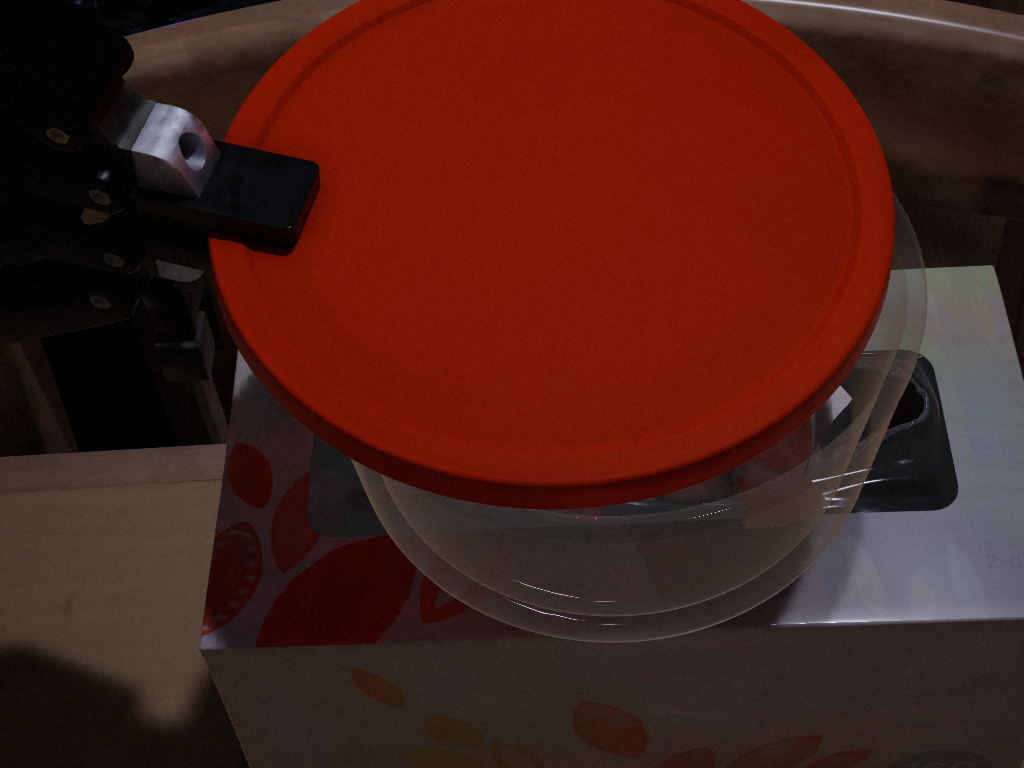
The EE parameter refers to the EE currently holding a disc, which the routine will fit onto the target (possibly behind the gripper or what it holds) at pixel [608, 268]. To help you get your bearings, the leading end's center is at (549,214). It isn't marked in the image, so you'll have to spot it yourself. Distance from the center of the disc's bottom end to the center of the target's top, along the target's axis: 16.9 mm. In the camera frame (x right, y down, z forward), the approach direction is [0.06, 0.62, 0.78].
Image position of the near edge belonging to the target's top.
(621,532)

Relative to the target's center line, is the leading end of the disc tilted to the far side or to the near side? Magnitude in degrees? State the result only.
5° to the far side

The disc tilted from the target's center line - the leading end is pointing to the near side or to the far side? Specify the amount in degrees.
5° to the far side

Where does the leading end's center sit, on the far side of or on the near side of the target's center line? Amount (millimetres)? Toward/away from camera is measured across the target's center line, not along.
2.3 mm to the far side

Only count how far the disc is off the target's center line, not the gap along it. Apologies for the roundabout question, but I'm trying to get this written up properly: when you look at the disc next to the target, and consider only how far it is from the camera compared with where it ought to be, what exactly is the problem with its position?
It's too far from the camera

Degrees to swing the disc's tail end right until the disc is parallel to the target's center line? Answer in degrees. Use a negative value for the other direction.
-2

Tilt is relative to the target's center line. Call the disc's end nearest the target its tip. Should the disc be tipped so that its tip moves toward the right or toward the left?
Its tip should move toward the right.

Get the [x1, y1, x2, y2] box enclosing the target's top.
[298, 64, 928, 529]

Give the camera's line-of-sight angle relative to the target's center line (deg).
43

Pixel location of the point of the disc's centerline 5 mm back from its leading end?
(549,200)
